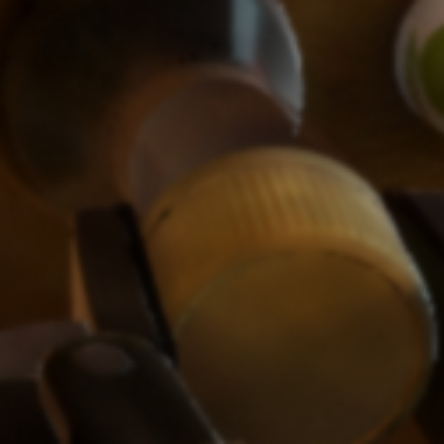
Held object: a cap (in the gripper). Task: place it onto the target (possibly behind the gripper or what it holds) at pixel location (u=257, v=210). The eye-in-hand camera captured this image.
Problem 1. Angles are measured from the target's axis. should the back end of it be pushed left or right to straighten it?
right

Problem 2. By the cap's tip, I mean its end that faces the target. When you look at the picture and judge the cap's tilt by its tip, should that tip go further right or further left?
The tip should go further left.

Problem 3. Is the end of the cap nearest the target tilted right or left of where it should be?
right

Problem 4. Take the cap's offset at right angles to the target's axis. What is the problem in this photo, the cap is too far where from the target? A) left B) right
A

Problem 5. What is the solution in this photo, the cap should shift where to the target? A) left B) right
B

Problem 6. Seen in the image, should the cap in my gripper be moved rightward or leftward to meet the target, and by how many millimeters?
Rightward, 4.5 mm

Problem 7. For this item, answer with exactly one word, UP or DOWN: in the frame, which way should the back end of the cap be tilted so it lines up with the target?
UP

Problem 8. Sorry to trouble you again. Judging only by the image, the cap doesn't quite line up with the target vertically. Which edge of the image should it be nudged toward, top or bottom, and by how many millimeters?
Top, 2.2 mm
